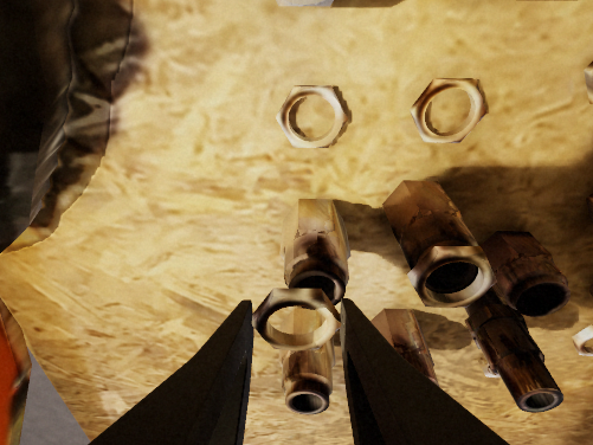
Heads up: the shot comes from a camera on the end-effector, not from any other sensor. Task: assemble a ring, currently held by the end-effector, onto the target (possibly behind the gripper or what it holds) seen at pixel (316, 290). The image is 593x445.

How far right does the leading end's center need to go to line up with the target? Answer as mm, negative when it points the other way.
+7.1
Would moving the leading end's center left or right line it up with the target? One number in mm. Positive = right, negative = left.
+7.1
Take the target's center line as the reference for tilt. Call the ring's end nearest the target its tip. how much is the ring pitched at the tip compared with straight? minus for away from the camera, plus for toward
+2°
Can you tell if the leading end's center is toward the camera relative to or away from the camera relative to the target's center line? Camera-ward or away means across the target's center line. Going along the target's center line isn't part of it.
toward
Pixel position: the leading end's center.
(296, 315)
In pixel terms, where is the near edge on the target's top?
(317, 268)
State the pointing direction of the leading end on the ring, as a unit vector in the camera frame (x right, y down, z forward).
[0.01, -0.49, 0.87]
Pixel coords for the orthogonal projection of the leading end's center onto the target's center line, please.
(318, 325)
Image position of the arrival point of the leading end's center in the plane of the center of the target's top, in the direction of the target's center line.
(297, 281)
